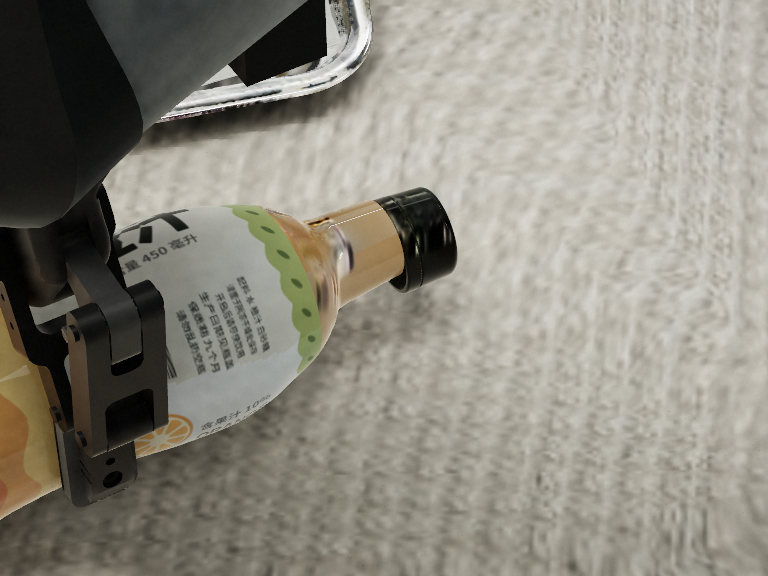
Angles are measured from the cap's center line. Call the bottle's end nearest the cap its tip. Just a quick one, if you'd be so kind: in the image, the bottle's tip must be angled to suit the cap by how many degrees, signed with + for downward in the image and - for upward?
+4°

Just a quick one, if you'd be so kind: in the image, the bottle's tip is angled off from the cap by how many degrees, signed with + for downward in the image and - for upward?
-4°

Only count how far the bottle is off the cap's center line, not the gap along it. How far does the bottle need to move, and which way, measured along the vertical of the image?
3.5 mm toward the bottom

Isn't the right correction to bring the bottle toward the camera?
No

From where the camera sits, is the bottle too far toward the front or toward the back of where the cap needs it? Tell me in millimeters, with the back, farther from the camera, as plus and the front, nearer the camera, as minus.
-6.2 mm

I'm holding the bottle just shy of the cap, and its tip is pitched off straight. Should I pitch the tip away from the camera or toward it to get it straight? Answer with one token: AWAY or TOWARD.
TOWARD

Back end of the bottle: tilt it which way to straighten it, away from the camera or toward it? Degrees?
Away from the camera, 4°
